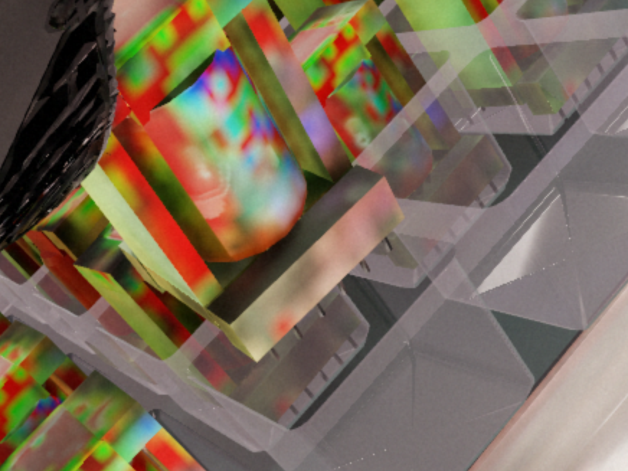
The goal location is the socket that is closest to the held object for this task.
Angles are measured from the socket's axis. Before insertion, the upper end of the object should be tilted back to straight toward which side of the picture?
Left

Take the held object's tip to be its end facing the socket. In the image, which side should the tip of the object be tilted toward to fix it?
Right

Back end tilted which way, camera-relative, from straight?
Toward the camera.

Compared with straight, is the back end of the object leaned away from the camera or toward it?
Toward the camera

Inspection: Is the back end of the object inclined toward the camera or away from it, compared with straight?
The back end is inclined 13° toward the camera.

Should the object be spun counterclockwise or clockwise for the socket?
Counterclockwise

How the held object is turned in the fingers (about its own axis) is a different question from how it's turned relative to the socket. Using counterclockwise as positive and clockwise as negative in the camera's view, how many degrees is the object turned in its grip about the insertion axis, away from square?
-5°

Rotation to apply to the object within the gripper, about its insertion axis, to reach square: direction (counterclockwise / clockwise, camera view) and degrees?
counterclockwise, 5°
